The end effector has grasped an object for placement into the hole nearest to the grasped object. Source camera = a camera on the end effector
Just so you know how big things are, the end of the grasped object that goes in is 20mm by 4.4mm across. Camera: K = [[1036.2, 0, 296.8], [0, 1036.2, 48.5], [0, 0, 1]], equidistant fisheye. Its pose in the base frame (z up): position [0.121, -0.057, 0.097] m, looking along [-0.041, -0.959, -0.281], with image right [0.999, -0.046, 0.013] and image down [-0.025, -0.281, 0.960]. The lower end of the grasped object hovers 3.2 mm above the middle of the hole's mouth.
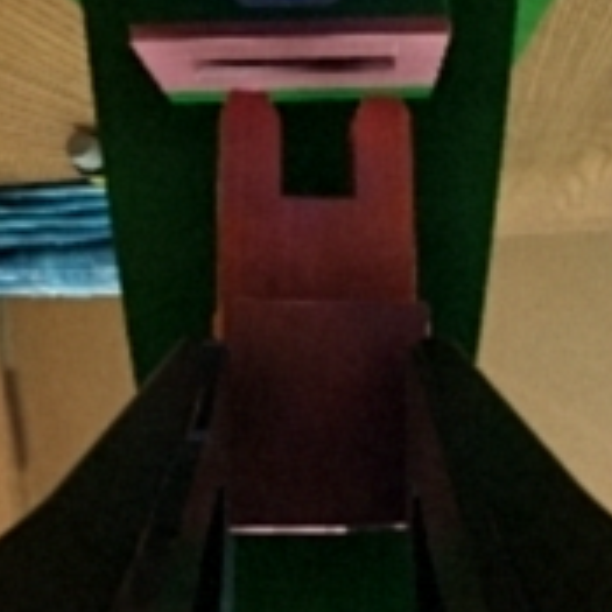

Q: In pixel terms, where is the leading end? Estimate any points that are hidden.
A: [314, 95]
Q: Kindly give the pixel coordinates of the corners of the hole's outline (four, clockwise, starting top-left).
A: [193, 61], [391, 56], [389, 70], [201, 75]
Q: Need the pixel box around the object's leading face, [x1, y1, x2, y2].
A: [223, 86, 405, 103]
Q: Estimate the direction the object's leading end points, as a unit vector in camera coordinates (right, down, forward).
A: [0.00, -0.93, 0.36]
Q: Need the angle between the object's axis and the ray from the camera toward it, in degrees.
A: 72 degrees
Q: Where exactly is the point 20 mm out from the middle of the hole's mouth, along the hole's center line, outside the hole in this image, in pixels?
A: [295, 251]
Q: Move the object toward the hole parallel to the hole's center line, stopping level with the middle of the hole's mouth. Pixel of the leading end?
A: [313, 66]
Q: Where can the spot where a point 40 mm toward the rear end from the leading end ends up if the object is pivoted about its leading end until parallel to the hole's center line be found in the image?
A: [320, 472]
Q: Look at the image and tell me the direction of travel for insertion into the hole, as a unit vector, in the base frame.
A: [0.00, 0.00, -1.00]
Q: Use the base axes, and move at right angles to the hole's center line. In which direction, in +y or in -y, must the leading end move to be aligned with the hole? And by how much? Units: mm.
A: +y, 0.4 mm
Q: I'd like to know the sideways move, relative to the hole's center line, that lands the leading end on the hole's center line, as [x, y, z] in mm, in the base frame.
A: [-2.2, 0.4, 0.0]
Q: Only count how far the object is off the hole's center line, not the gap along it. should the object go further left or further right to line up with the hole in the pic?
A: further left
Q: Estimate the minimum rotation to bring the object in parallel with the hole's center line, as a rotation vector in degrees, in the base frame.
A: [5, 0, 0]
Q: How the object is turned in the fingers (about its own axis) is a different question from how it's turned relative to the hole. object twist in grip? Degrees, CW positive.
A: +8°
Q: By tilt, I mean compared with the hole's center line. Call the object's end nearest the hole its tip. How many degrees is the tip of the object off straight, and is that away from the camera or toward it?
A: 5°, away from the camera
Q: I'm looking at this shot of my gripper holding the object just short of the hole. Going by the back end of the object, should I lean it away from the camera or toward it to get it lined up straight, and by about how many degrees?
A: Away from the camera, 5°
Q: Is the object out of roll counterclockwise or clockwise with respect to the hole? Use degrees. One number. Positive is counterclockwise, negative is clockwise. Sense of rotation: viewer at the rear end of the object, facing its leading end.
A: -10
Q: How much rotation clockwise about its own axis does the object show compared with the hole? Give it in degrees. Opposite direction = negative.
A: 10
